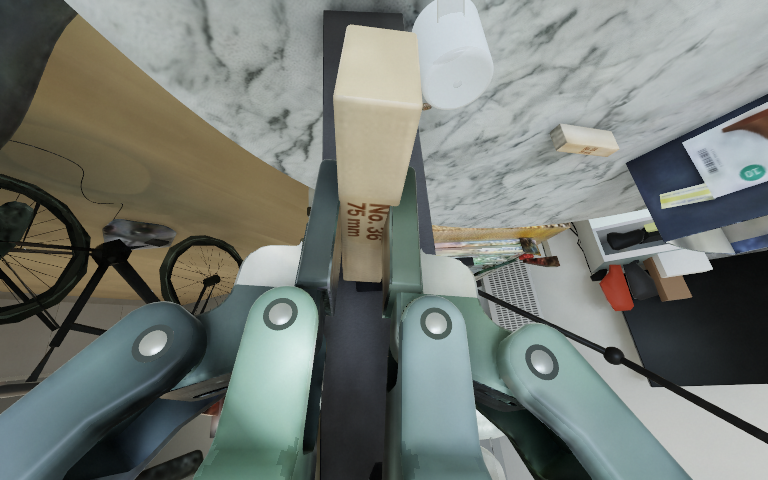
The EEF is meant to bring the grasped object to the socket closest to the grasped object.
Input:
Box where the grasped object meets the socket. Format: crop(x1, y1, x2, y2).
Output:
crop(200, 0, 550, 350)
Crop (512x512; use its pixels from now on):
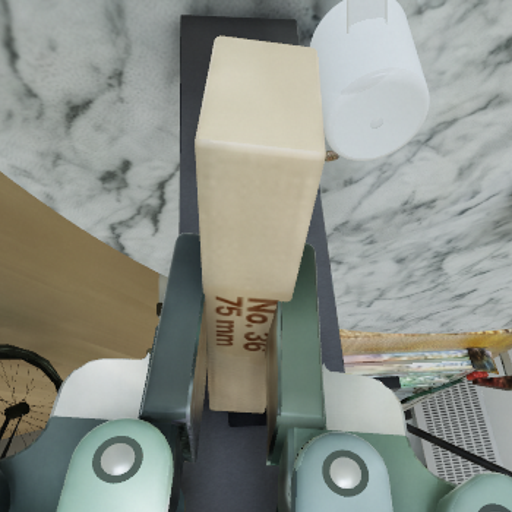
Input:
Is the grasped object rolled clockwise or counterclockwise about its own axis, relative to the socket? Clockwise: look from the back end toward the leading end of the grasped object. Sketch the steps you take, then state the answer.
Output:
Across its leading end, its midline runs from (213, 369) to (265, 373)
Matched to the socket, that would run from (213, 371) to (265, 370)
So it's rolled about 6° clockwise
Final answer: Clockwise
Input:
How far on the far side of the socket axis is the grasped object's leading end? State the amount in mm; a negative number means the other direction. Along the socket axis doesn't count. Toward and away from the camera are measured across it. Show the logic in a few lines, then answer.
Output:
Leading end at (239, 371), socket at (257, 377)
Gap along the axis ≈ 6.1 mm
Pushed straight in, it lands at (239, 377)
Its miss has a component of 2.1 px closer to the camera
Scale that way ≈ 3.29 px/mm
Offset = 2.1 / 3.29 = 0.6 mm
Final answer: -0.6
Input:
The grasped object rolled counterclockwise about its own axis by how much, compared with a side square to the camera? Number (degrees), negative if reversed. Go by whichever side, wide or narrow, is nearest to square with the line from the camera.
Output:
1
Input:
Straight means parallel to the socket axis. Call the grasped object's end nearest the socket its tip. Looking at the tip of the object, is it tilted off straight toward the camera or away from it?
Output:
Toward
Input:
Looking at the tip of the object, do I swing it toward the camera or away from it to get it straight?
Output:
Away
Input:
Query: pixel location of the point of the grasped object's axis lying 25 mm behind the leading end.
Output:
(244, 319)
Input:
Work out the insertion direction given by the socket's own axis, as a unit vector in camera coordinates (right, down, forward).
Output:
[-0.08, 0.35, 0.93]
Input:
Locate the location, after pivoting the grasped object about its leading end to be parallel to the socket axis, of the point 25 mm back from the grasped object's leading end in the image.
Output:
(241, 336)
